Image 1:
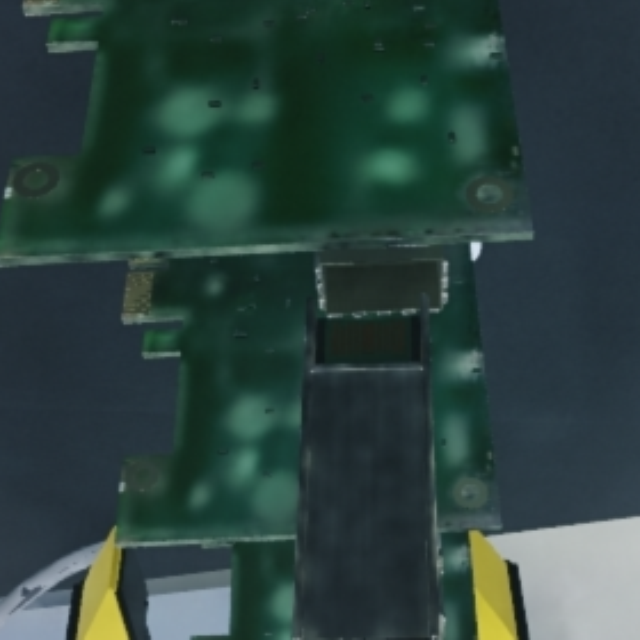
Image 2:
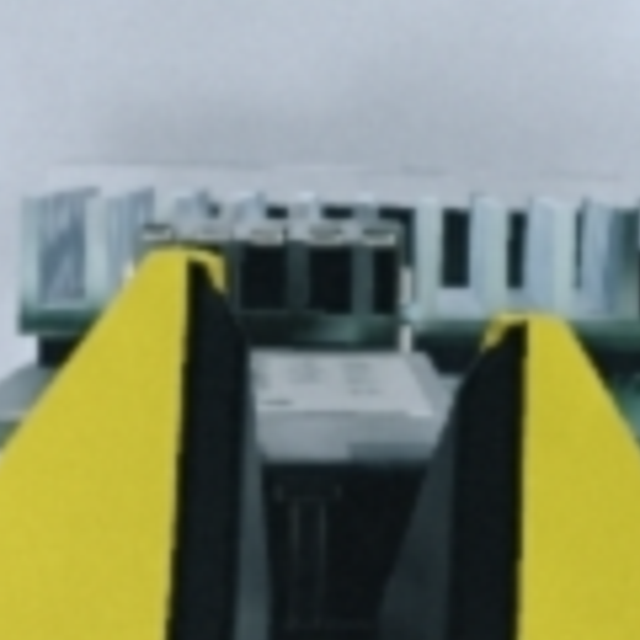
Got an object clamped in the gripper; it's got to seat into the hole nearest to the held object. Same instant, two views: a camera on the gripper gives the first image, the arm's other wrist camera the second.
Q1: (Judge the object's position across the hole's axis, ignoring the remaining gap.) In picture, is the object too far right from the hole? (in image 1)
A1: No

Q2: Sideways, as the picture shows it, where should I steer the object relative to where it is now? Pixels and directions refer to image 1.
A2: Further right

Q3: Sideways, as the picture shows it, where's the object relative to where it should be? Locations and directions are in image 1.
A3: Too far left

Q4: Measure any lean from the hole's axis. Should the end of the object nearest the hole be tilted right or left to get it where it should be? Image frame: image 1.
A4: left

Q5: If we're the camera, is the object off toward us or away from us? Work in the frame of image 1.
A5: toward us

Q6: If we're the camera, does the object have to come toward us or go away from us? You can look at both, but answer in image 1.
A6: away from us

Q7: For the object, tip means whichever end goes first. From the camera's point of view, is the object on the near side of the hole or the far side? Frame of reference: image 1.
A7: The near side.

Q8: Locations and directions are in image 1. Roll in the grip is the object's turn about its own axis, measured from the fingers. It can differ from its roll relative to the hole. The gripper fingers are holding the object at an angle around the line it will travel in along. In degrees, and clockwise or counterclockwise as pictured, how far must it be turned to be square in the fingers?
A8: 5 degrees, clockwise
